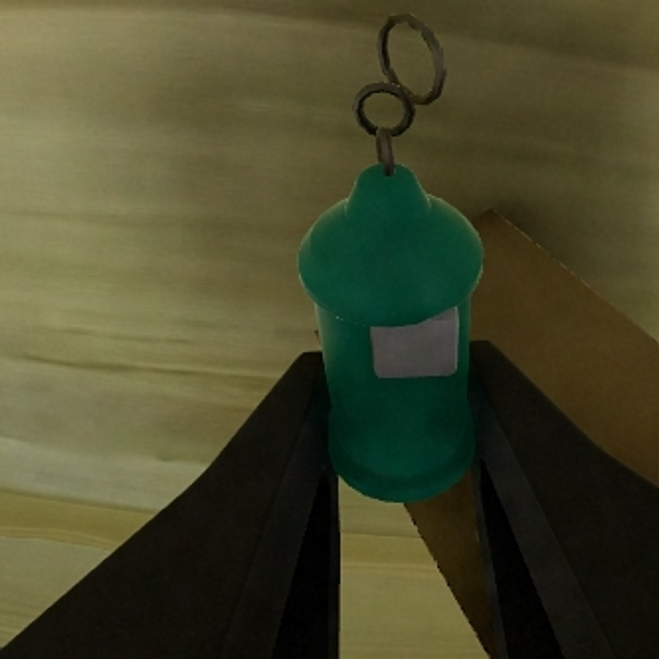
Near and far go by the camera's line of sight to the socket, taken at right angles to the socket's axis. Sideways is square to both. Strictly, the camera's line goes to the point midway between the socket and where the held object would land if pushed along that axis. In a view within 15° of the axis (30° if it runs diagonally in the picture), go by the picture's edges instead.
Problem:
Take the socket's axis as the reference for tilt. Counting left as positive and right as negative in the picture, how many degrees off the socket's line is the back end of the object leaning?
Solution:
-21°
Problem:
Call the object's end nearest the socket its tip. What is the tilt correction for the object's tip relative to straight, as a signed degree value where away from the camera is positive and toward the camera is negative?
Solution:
-15°
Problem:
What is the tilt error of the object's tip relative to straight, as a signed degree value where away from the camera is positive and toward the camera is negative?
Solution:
+15°
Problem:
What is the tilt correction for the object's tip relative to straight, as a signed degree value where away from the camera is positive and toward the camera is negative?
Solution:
-15°
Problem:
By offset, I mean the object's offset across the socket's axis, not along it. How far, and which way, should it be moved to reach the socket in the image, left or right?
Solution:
10.6 mm right
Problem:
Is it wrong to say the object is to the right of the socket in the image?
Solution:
Yes
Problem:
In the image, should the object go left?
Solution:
No
